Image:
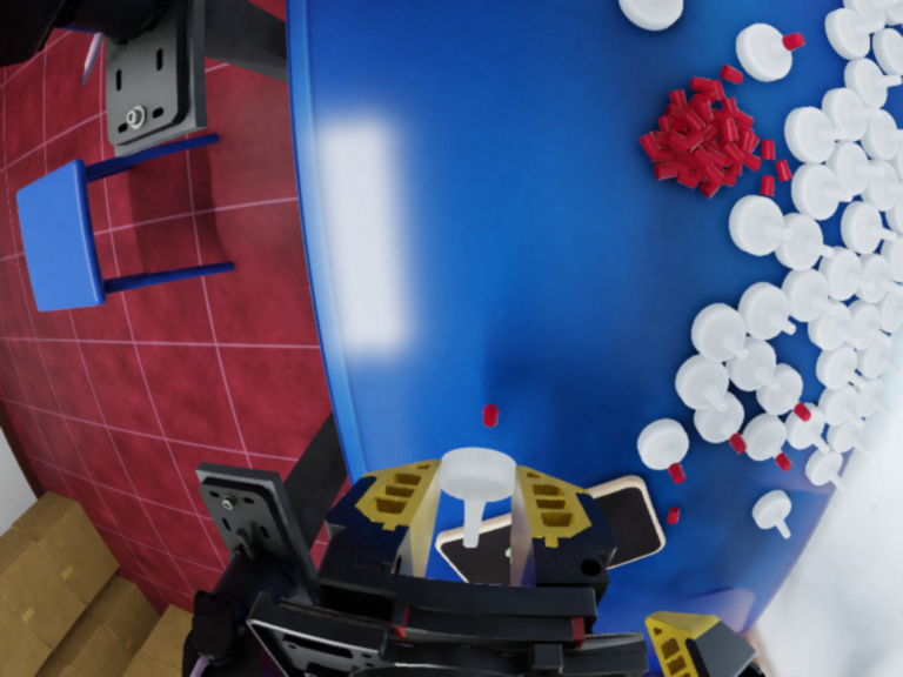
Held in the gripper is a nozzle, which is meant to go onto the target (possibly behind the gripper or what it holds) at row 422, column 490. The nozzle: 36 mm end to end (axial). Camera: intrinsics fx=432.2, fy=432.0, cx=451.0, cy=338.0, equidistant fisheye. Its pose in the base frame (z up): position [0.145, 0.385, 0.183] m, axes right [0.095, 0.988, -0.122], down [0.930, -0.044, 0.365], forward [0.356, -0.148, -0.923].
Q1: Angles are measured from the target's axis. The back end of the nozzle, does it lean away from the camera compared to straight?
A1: Yes
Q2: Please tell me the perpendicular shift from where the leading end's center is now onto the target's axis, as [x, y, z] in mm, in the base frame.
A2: [0.7, 3.1, 0.0]
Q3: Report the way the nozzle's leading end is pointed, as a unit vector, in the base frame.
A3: [-0.44, 0.06, -0.90]
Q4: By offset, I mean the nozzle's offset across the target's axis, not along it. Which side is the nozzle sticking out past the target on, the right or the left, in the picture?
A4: left
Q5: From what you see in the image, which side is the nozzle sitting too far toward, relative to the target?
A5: The left
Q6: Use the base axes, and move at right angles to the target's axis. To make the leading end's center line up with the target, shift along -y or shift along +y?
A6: +y
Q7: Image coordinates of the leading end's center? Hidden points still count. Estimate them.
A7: [478, 464]
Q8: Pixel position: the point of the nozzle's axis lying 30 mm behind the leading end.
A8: [471, 531]
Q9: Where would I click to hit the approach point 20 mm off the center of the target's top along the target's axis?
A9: [488, 445]
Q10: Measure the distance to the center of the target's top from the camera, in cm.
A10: 21.4 cm
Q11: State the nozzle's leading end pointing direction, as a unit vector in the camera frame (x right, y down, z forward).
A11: [0.12, -0.74, 0.66]
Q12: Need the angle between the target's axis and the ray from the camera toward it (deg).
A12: 33°
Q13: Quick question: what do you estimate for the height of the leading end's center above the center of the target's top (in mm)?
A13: 35 mm
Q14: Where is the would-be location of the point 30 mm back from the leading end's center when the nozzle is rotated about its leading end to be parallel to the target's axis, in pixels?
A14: [473, 514]
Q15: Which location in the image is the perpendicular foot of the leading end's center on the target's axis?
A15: [486, 466]
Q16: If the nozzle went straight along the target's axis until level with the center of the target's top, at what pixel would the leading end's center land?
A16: [483, 421]
